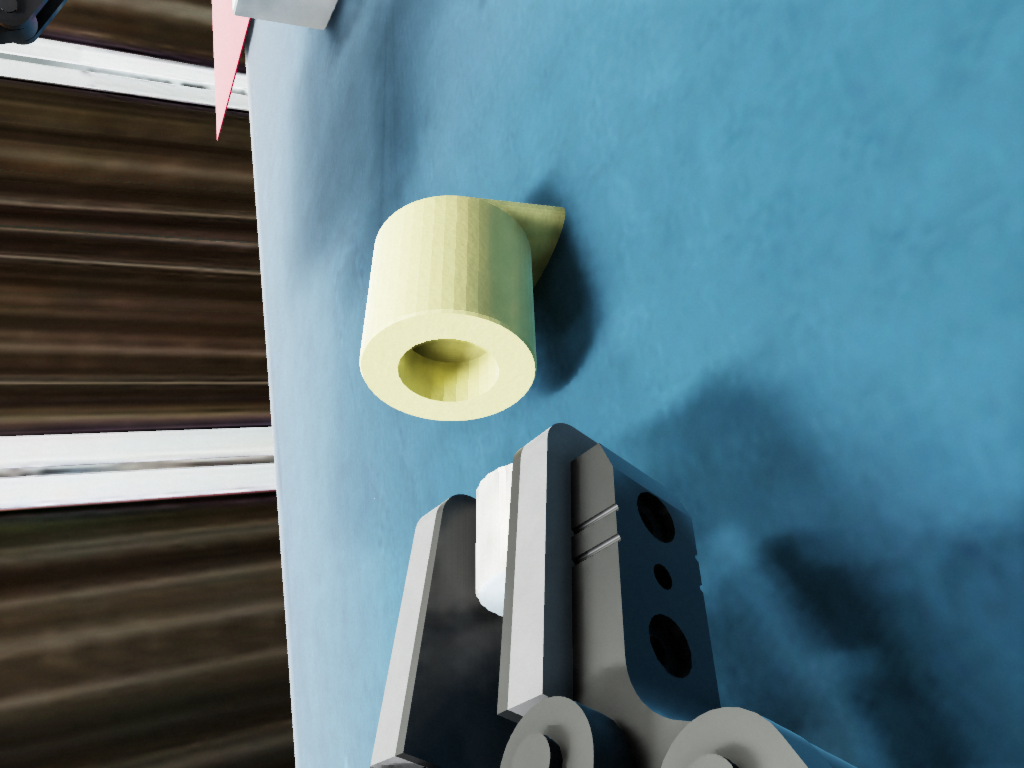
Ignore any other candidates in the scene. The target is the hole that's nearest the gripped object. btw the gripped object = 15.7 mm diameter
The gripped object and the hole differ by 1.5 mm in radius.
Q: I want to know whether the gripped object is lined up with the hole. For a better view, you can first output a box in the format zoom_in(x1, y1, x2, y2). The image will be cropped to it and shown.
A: zoom_in(340, 80, 840, 580)
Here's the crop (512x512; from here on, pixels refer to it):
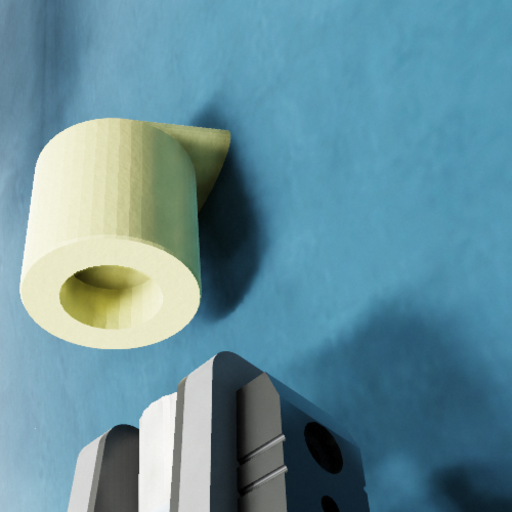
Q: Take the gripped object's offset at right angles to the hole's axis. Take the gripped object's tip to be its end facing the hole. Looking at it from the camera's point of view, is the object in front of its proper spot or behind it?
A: front
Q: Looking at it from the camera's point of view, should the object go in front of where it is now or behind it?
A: behind
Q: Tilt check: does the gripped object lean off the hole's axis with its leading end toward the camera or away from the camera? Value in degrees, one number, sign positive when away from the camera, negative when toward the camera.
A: 6
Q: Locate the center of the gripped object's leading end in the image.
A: [194, 422]
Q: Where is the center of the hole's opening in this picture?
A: [111, 299]
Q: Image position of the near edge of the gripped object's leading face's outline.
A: [197, 388]
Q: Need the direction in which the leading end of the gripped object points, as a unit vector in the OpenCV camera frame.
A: [-0.03, -0.73, 0.68]
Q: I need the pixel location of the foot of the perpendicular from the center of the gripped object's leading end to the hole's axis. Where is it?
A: [104, 466]
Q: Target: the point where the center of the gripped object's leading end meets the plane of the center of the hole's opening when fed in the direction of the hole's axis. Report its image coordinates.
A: [187, 248]
